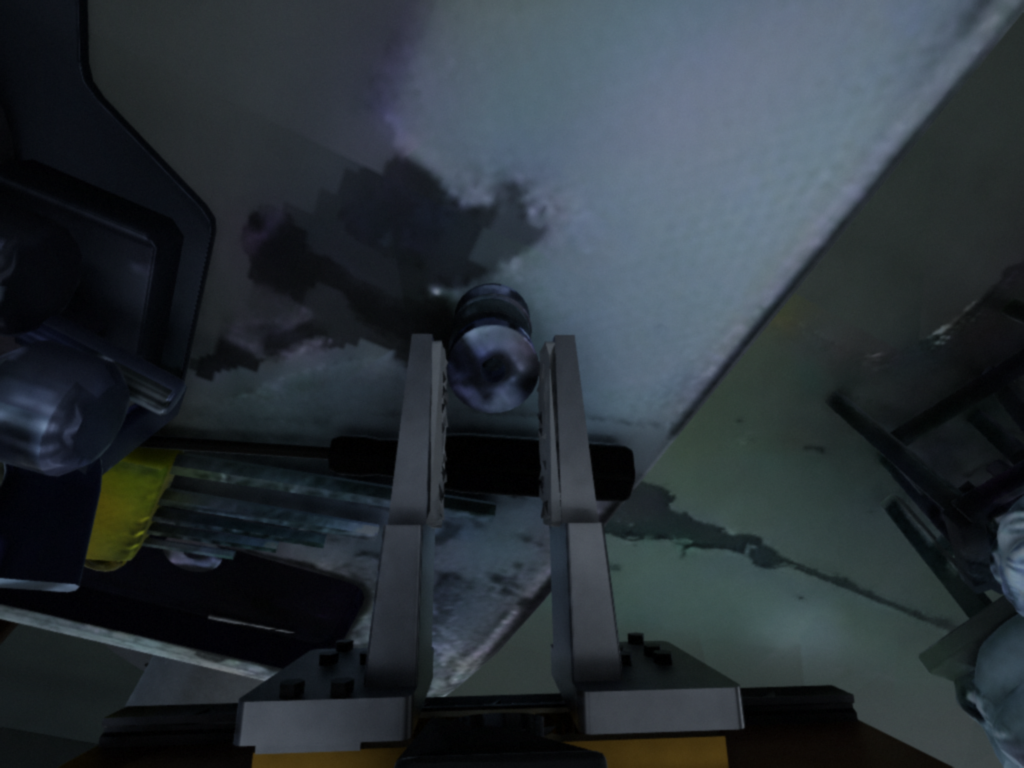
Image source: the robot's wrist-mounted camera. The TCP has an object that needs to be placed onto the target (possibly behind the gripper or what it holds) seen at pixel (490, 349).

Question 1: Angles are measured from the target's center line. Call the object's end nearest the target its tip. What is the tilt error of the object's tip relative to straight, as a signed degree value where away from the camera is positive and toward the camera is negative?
+11°
